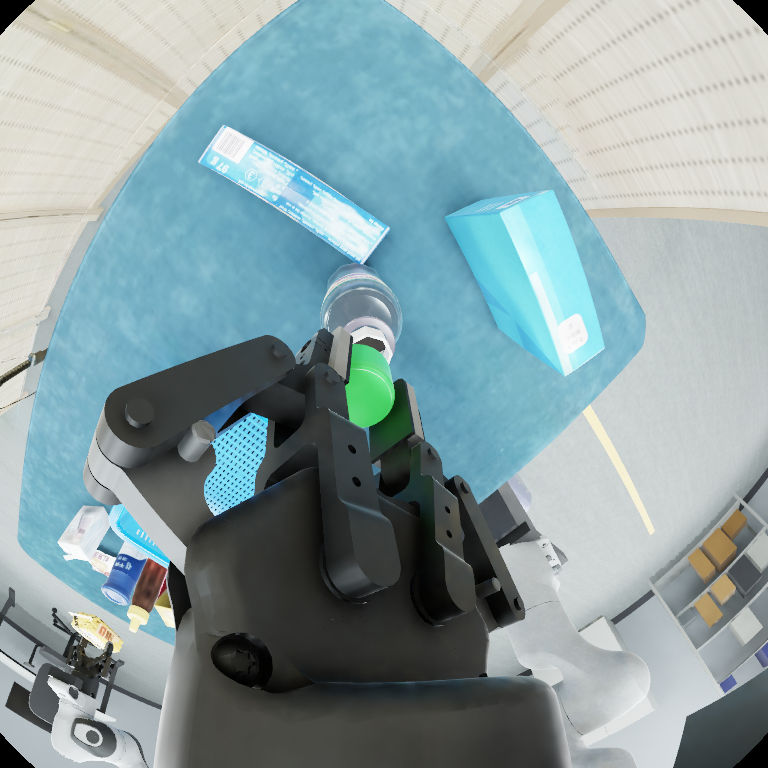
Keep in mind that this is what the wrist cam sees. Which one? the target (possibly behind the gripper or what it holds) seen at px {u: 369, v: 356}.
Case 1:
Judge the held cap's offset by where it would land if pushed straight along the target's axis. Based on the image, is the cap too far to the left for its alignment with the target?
Yes
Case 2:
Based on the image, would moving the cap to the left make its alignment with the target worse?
Yes
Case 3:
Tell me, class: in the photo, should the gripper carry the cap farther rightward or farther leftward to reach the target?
It should carry it farther rightward.
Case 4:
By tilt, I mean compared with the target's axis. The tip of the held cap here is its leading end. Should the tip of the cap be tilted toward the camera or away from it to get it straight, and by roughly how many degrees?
Away from the camera, 6°
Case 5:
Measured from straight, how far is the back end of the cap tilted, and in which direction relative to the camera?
6°, away from the camera
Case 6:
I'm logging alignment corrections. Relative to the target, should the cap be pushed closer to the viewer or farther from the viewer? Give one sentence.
It should be pushed farther from the viewer.
